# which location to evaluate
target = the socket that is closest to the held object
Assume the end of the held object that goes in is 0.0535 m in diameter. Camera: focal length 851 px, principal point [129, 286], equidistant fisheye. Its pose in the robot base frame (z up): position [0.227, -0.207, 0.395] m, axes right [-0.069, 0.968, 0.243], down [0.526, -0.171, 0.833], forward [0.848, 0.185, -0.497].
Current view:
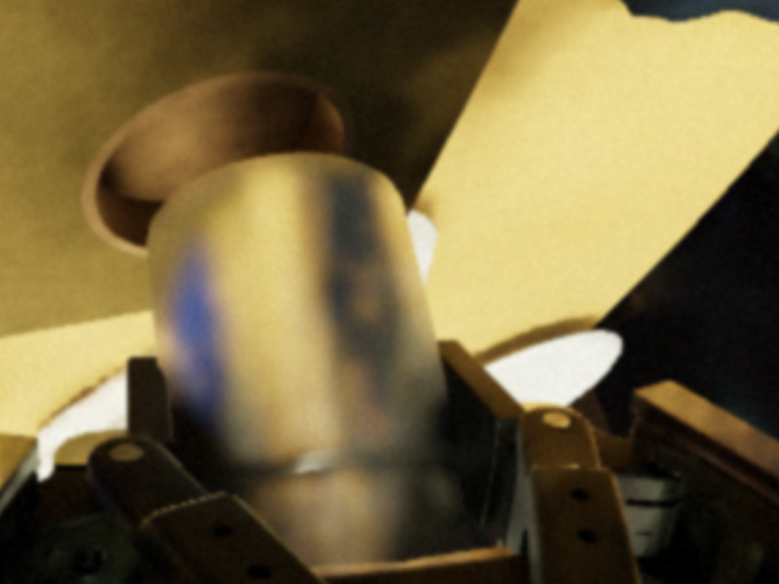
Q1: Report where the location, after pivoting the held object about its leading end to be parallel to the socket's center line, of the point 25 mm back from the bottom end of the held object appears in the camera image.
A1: [314, 311]

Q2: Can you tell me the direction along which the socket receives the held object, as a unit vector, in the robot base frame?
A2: [0.00, 0.00, -1.00]

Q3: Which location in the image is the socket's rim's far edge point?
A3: [249, 235]

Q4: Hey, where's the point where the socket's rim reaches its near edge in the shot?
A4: [187, 97]

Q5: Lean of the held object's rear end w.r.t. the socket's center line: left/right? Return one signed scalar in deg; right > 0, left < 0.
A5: -11

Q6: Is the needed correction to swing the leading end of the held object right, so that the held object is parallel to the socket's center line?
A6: no

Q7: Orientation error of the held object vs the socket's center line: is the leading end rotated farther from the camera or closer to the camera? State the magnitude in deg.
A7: 5° closer

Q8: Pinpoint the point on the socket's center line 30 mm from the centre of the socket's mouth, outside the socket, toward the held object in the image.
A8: [268, 292]

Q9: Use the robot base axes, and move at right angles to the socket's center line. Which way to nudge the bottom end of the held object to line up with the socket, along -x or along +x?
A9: +x

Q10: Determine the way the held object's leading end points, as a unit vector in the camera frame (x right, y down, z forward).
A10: [-0.08, -0.92, 0.38]

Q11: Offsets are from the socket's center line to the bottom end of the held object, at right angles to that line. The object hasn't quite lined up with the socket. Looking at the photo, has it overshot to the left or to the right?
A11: It has overshot to the right.

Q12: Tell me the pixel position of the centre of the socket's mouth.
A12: [222, 175]

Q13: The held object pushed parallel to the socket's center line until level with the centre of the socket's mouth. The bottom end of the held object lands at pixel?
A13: [253, 164]

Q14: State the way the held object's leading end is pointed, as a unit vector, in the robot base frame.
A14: [-0.16, 0.15, -0.98]

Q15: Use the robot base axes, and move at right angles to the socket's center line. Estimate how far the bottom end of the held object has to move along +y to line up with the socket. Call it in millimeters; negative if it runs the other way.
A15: -6.7

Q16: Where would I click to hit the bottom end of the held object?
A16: [272, 208]

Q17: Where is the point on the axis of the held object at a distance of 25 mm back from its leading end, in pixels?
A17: [291, 322]
